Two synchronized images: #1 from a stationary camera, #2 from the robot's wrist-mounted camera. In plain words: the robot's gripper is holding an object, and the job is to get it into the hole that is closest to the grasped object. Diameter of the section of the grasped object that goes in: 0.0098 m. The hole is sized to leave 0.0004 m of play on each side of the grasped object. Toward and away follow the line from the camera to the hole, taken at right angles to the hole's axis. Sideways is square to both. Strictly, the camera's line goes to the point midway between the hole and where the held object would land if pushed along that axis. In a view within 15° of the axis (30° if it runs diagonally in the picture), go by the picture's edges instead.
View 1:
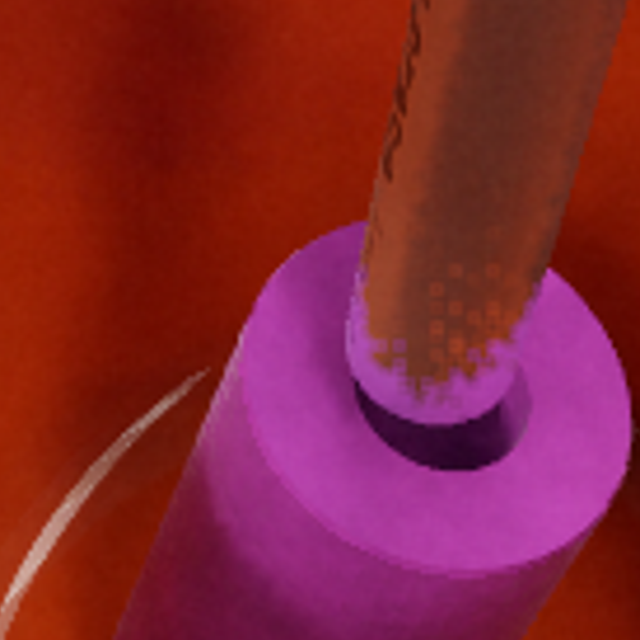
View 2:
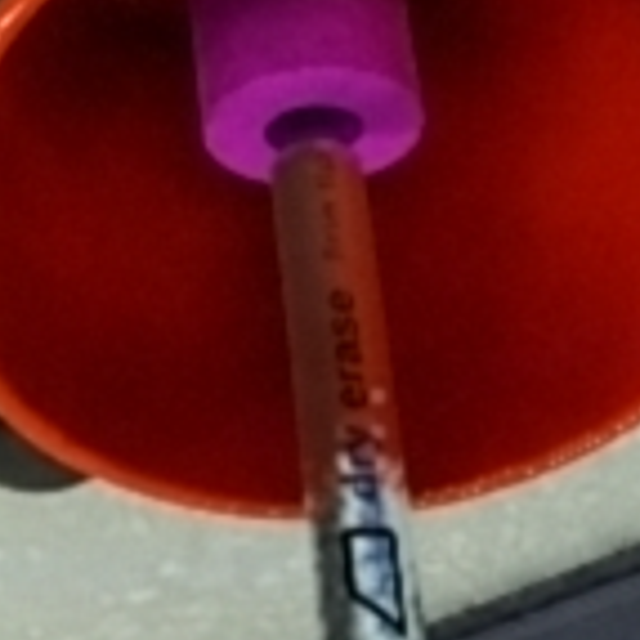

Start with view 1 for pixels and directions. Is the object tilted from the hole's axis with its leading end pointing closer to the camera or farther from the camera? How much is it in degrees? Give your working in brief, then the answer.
If it were straight, the object would be seen about 34° from end-on
It's seen about 29° from end-on
Its tail end leans 34 - 29 = 5° closer to the camera, so its leading end points farther from the camera
Answer: 5° farther
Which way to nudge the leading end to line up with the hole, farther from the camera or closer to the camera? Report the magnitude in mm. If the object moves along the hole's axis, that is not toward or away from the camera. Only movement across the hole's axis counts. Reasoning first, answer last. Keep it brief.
View 1: leading end at (430, 353), hole at (442, 389)
View 2: leading end at (315, 164), hole at (314, 131)
Let g be the gap along the axis, d the offset away from view 1's camera, and s the offset to the right in view 1
s ≈ -1.6 mm
In view 1 it looks 1.5 mm out along the axis: 0.55 g + 0.83 d + 0.01 s = 1.5
In view 2 it looks 3.5 mm out along the axis: 0.85 g + 0.36 d + 0.38 s = 3.5
Solving: g = 5.6 mm, d = -1.9 mm
Answer: 1.9 mm farther
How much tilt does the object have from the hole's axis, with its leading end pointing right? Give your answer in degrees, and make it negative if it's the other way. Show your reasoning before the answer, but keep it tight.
Leading end at (430, 353)
30 mm back along its center line: (505, 56)
If it were straight, that would be at (590, 48)
The difference has a component of 71.0 px left
At about 20.95 px/mm, that's 71.0 / 20.95 = 3.4 mm
Its tail end leans asin(3.4 / 30) = 7° that way, so its leading end points right
Answer: 7
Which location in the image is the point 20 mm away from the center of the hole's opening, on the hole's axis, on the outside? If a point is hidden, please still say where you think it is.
(542, 206)
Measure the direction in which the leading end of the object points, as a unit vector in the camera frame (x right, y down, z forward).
[-0.25, 0.33, 0.91]
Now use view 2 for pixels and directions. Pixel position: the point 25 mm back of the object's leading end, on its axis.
(340, 358)
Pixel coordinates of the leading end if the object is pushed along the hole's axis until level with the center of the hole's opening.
(309, 120)
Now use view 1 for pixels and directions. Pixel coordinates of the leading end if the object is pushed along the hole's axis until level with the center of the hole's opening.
(405, 401)
